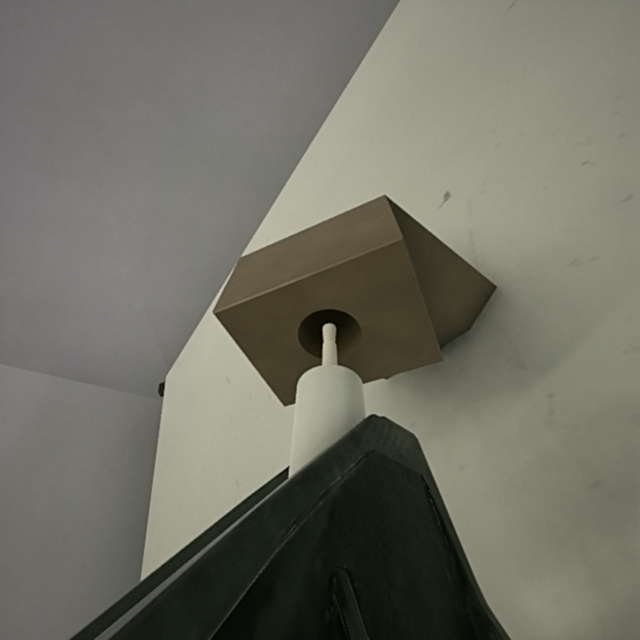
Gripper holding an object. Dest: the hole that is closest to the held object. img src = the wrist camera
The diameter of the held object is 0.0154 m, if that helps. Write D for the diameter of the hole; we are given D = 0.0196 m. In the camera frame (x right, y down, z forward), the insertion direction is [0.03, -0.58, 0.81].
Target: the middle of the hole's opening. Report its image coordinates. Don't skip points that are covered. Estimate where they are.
[329, 335]
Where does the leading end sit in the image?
[329, 326]
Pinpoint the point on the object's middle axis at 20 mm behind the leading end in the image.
[329, 374]
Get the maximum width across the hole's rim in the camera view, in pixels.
64
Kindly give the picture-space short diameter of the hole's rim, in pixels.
50
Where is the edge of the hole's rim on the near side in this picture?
[330, 308]
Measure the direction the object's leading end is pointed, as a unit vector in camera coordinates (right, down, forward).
[0.01, -0.57, 0.82]
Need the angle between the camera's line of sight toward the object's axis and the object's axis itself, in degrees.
36.2
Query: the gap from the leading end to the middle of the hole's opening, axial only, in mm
2
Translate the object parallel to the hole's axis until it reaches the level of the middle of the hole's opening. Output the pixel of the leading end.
[329, 322]
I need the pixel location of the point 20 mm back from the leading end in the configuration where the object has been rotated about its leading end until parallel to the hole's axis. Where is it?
[328, 375]
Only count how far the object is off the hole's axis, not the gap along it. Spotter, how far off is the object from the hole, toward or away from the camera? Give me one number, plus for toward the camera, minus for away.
+5 mm
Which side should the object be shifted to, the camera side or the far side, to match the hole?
The far side, 5 mm.
